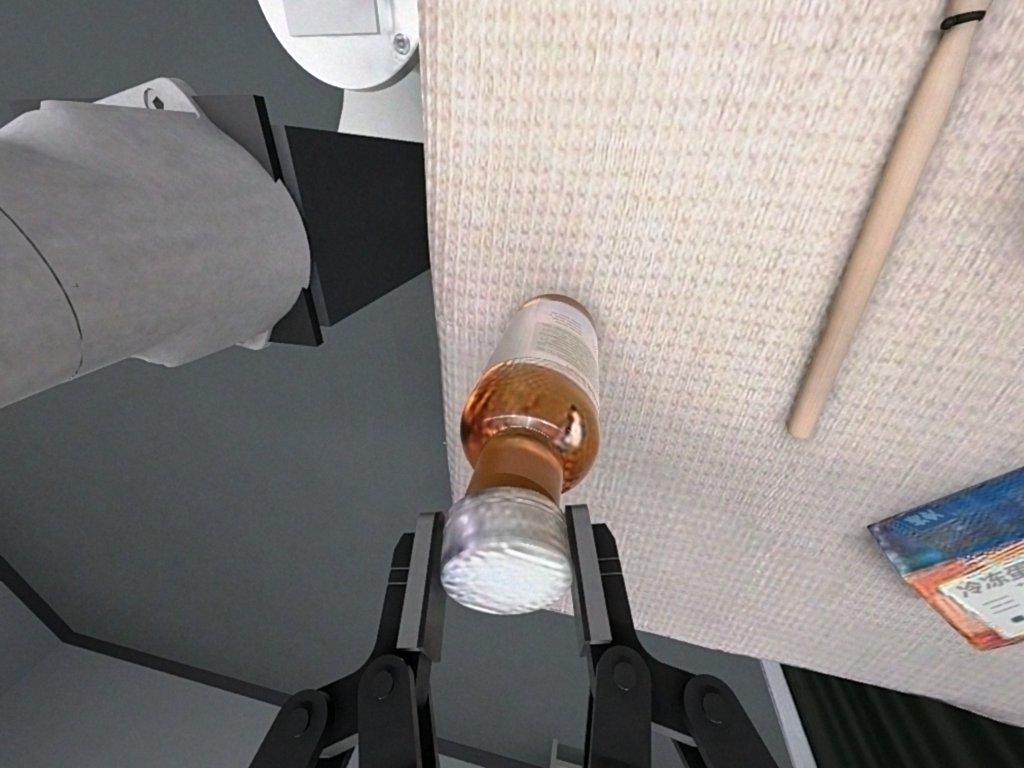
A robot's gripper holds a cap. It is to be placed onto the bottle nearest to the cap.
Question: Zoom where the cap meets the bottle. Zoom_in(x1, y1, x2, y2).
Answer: zoom_in(440, 410, 610, 580)
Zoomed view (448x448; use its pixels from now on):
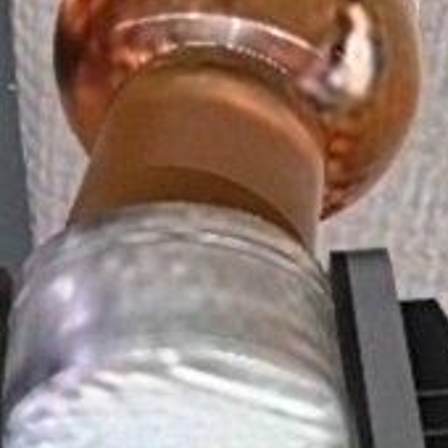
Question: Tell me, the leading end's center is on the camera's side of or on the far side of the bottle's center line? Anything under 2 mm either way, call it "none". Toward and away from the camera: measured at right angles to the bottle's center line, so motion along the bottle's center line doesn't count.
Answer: none
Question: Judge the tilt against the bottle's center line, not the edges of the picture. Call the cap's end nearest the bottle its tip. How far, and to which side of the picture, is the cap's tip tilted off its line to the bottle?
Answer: 13° to the left
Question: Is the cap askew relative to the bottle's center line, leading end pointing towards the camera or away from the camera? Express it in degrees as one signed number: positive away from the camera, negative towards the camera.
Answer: -2
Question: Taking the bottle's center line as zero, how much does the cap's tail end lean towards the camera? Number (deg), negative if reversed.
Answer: -2
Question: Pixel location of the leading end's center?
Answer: (173, 309)
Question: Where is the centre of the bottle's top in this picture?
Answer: (185, 263)
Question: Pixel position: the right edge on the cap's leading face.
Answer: (329, 327)
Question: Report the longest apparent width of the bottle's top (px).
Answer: 258 px
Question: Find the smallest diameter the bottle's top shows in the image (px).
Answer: 178 px
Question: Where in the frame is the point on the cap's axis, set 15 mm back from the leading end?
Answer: (171, 422)
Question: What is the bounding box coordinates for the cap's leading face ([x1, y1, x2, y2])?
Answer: [11, 200, 333, 401]
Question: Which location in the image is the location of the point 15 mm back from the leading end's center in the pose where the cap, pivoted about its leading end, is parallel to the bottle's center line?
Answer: (144, 413)
